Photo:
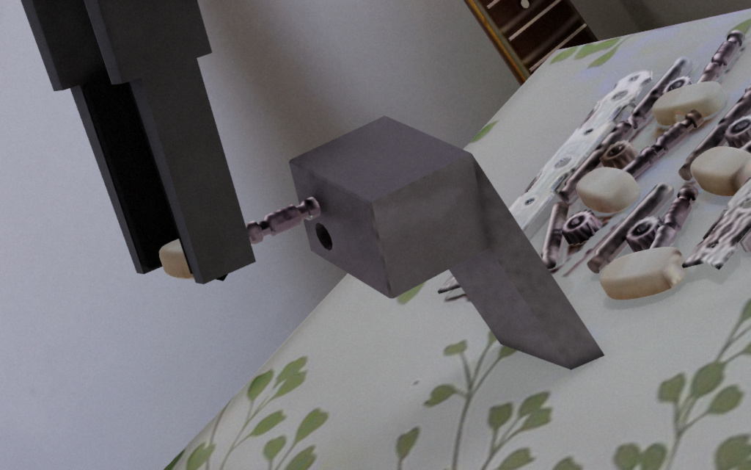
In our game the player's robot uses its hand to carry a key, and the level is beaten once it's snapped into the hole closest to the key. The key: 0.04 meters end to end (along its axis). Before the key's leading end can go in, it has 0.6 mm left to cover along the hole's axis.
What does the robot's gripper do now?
Swing the key's tail end 2.3 degrees down in the image and 3.9 degrees farther from the camera, pivoting on its leading end. Move the key 0.7 cm down in the image and 0.5 cm farther from the camera. Then push it straight in.
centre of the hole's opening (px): [323, 236]
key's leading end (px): [314, 206]
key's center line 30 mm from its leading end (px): [206, 253]
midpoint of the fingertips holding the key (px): [192, 263]
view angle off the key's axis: 63.4 degrees
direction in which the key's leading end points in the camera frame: [0.80, -0.36, 0.47]
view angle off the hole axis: 67.5 degrees
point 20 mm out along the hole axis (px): [253, 271]
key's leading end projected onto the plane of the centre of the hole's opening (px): [316, 205]
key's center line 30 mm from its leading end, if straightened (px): [206, 259]
